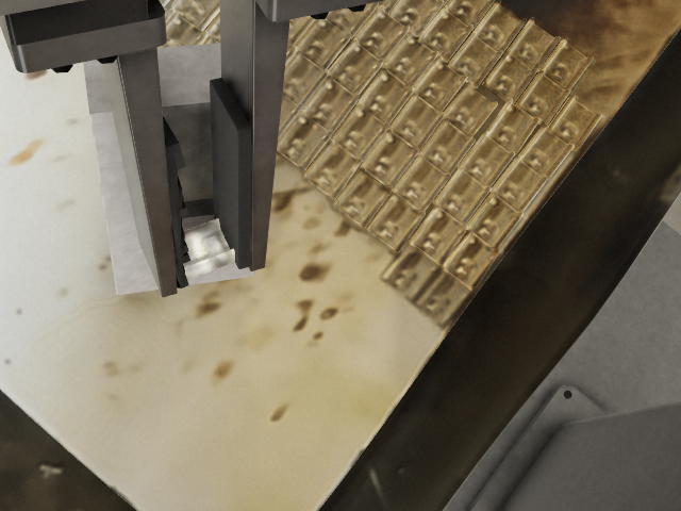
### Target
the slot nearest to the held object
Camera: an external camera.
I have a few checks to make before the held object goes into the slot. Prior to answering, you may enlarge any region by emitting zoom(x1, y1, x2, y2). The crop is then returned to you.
zoom(130, 190, 260, 320)
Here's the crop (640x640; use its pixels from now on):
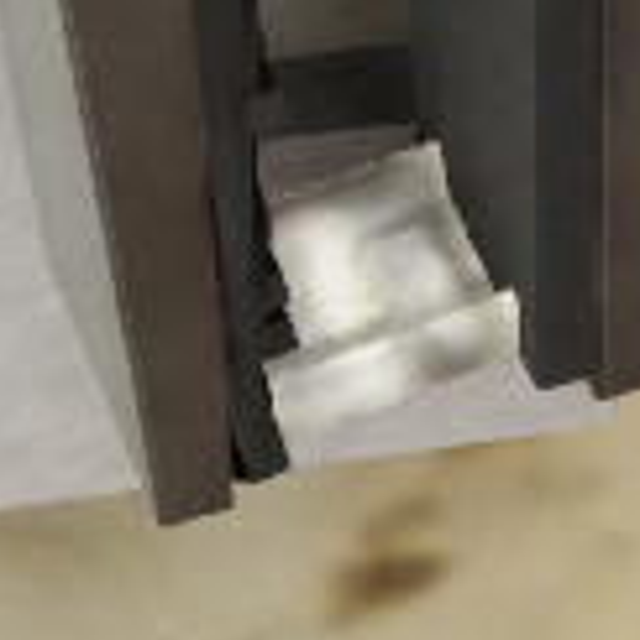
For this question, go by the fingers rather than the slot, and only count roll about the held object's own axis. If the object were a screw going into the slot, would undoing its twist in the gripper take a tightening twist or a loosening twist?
It would take a tightening twist of 8 degrees.
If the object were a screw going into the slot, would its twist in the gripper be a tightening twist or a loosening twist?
It would be a loosening twist of 8 degrees.
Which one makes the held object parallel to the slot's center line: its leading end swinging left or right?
right
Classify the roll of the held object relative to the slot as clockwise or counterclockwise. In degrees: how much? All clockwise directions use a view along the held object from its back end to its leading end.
9° counterclockwise
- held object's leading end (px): (312, 207)
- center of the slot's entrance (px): (289, 97)
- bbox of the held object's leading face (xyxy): [161, 126, 460, 287]
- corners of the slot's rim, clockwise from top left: (120, 77), (451, 37), (452, 117), (127, 157)
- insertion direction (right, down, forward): [-0.24, -0.75, 0.61]
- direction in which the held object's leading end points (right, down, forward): [-0.41, -0.70, 0.58]
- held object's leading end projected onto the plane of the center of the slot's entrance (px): (290, 98)
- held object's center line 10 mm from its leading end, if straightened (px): (341, 350)
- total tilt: 10°
